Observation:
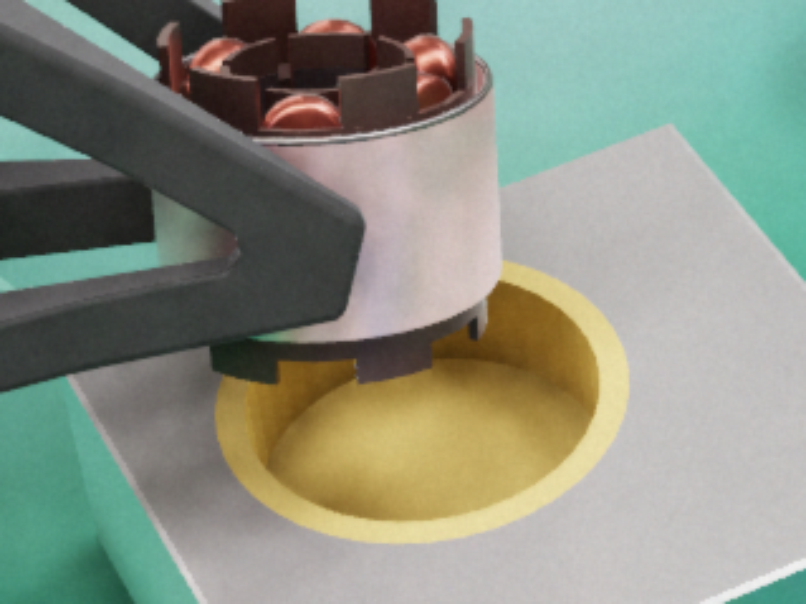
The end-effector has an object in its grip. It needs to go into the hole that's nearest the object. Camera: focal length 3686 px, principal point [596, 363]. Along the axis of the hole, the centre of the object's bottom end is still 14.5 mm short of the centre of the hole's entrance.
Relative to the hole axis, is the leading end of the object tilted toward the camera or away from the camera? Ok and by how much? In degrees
Toward, 20 degrees
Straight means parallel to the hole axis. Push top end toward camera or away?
toward
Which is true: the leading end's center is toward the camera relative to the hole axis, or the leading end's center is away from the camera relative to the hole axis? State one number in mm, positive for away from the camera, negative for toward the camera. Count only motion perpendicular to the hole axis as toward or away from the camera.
0
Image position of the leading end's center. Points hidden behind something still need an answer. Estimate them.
[334, 326]
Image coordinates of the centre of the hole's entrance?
[421, 393]
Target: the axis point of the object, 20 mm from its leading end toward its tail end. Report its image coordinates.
[325, 185]
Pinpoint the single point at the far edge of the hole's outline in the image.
[402, 276]
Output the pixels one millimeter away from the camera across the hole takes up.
5.1
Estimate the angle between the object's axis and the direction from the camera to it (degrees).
68 degrees
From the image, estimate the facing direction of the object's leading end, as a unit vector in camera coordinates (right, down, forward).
[0.03, 0.92, 0.39]
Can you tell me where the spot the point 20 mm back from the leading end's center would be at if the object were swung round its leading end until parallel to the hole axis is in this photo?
[315, 213]
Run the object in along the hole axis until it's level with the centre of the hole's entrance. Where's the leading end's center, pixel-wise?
[347, 405]
